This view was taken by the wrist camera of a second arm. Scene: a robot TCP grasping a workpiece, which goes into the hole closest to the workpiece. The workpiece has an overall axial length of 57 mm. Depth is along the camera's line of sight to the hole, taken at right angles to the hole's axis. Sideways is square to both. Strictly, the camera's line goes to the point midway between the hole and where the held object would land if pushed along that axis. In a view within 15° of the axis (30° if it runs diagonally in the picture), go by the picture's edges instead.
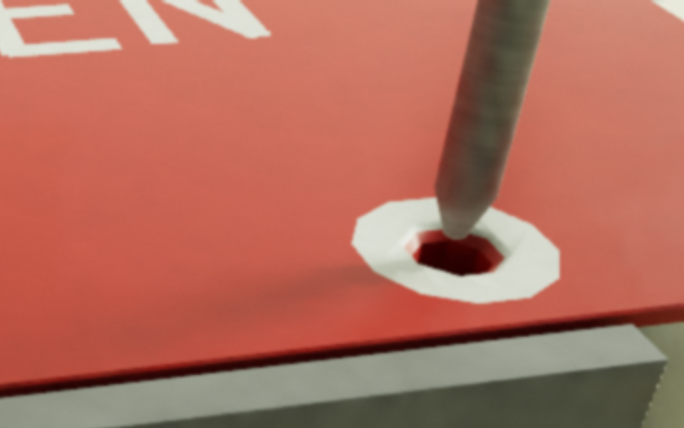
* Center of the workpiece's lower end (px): [454, 236]
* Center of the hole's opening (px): [455, 247]
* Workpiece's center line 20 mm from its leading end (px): [504, 37]
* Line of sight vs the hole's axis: 61.4°
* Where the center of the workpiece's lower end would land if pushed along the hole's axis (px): [449, 254]
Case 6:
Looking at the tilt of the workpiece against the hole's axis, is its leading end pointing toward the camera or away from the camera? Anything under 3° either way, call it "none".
none
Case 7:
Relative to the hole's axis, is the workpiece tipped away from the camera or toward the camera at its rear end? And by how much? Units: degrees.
Away, 1.5°
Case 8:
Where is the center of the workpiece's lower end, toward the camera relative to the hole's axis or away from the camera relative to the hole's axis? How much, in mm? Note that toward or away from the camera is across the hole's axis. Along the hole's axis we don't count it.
Toward, 1.6 mm
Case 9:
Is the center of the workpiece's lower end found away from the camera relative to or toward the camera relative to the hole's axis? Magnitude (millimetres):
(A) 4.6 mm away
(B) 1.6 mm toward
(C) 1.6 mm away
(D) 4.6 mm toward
B
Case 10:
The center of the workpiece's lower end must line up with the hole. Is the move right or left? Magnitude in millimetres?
Right, 0.3 mm
